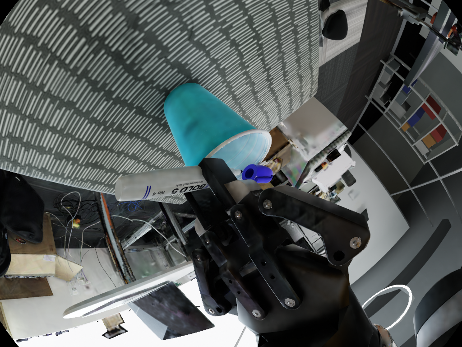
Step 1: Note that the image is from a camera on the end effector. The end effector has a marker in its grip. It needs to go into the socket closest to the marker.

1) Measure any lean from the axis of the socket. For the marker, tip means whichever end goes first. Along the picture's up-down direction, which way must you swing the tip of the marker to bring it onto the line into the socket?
Downward

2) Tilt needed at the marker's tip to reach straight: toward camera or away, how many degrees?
Toward, 4°

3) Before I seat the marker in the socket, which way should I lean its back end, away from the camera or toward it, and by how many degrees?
Away from the camera, by 4 degrees.

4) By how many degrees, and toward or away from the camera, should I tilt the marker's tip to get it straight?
4 degrees, toward the camera.

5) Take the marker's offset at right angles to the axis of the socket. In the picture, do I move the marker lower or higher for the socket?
Move it lower in the picture.
